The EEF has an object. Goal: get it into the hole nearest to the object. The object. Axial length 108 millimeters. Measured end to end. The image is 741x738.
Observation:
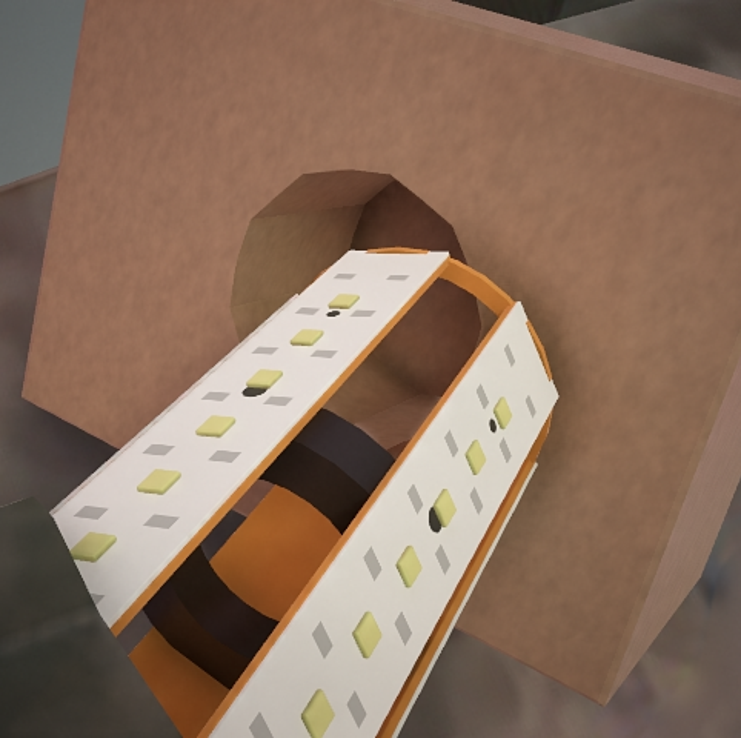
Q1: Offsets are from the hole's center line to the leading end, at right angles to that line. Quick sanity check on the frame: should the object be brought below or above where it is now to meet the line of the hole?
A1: Above
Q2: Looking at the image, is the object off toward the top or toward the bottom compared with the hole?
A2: It's off toward the bottom of the image.
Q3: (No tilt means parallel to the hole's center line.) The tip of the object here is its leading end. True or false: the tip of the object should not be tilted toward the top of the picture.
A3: True
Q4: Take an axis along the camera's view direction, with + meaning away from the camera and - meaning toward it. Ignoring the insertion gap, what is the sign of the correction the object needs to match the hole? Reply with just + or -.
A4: +
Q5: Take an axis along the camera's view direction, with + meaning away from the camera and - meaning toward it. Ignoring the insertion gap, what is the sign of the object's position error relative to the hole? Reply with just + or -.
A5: -
